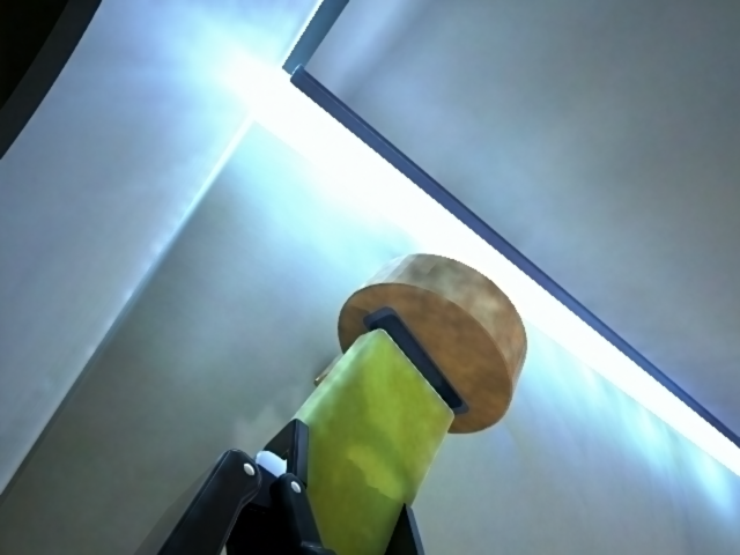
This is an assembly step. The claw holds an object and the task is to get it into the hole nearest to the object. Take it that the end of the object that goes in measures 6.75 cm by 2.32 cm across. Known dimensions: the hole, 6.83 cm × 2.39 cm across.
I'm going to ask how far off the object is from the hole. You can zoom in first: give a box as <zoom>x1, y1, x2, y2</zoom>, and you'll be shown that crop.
<zoom>210, 245, 520, 555</zoom>
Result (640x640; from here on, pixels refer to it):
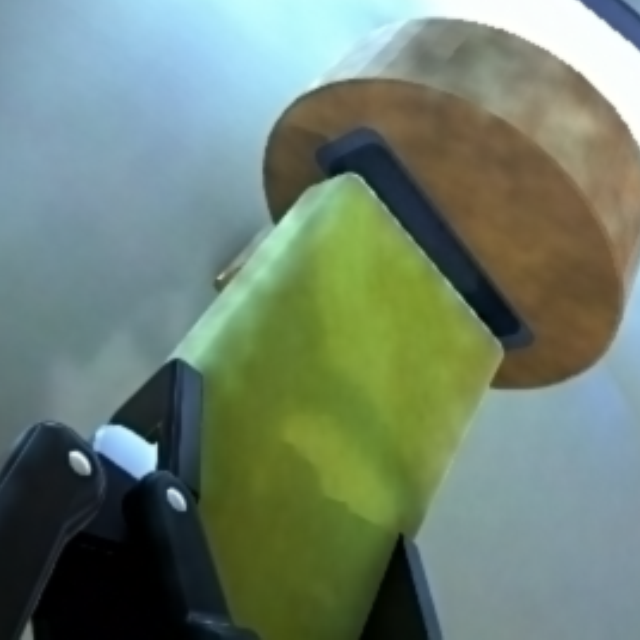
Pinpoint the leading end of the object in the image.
[409, 264]
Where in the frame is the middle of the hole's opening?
[422, 246]
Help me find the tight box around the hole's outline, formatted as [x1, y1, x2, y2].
[322, 138, 526, 343]
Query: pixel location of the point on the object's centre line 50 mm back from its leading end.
[311, 418]
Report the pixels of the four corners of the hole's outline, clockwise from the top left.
[322, 164], [377, 138], [526, 332], [463, 343]
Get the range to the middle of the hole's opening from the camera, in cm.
23.4 cm
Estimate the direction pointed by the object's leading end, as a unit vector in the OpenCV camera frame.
[0.52, -0.55, 0.65]
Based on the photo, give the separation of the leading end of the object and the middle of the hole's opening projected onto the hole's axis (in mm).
8.0 mm
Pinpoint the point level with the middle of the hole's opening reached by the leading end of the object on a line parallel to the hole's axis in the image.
[421, 245]
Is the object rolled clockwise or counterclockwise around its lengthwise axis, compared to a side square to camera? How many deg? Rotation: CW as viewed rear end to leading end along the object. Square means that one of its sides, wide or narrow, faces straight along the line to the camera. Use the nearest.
clockwise, 27°
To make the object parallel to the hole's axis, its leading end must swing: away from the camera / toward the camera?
away
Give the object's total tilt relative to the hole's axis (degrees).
5°
